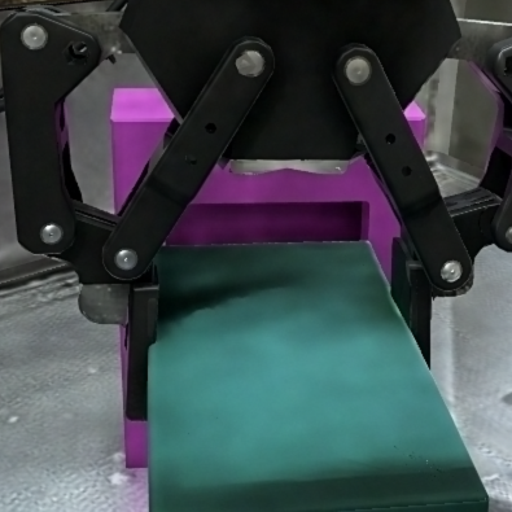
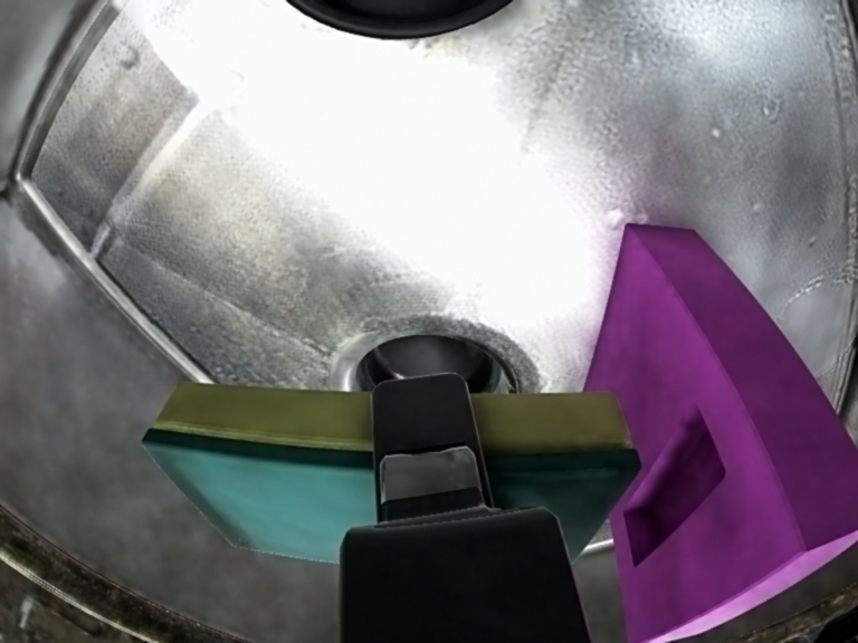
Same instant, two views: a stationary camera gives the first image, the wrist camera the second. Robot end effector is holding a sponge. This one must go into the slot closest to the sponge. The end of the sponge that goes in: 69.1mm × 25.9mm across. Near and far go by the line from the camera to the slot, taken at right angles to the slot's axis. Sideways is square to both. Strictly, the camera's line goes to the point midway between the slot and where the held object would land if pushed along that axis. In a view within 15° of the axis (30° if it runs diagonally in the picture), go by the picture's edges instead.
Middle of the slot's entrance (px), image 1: (268, 237)
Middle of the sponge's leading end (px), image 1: (261, 277)
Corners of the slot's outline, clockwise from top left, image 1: (163, 204), (371, 199), (366, 268), (165, 276)
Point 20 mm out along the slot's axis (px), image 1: (275, 264)
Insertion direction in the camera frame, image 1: [-0.19, -0.40, 0.90]
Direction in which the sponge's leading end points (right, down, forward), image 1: [-0.19, -0.38, 0.90]
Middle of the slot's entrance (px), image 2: (663, 497)
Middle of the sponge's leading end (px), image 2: (595, 492)
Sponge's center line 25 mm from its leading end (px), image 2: (515, 496)
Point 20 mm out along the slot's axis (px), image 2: (608, 503)
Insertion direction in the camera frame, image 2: [1.00, 0.01, -0.08]
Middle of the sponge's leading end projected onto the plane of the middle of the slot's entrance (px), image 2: (667, 485)
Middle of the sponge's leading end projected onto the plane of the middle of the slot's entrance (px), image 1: (254, 243)

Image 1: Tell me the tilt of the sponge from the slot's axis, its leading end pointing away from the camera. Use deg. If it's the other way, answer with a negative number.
1

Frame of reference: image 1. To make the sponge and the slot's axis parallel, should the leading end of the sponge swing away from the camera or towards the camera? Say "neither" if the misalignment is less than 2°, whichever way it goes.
neither

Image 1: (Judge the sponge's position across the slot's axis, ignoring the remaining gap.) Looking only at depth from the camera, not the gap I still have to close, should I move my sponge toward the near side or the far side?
Toward the near side.
